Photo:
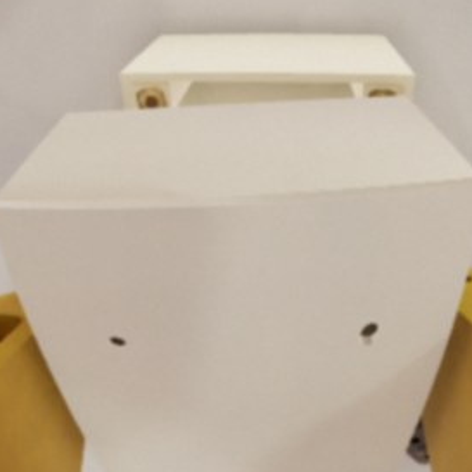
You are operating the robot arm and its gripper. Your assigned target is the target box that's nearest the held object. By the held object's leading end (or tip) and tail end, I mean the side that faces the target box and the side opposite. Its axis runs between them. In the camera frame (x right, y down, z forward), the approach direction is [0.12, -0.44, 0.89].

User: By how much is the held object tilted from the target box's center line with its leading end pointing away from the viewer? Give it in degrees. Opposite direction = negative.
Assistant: 7.0
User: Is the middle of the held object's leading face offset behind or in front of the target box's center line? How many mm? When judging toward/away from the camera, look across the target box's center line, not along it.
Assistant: Behind, 0.3 mm
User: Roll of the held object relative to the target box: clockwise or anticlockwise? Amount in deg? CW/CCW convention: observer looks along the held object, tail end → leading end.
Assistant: Anticlockwise, 1.3°
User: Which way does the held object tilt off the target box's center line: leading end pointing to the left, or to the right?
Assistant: Left
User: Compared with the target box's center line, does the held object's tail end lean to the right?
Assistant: Yes
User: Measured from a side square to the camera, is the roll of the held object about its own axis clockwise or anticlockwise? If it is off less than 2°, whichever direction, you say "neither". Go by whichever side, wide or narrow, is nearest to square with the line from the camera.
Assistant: neither
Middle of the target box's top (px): [266, 258]
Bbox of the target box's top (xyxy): [118, 72, 416, 365]
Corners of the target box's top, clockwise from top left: [118, 72], [416, 74], [359, 365], [173, 357]
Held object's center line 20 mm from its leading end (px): [248, 380]
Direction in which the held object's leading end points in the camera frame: [0.01, -0.34, 0.94]
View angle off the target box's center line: 43.9°
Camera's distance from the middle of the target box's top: 13.1 cm
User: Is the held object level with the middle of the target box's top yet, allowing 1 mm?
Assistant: No
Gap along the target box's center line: 21.9 mm
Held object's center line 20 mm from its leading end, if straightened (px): [238, 385]
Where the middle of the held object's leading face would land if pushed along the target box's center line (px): [254, 257]
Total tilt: 9.1°
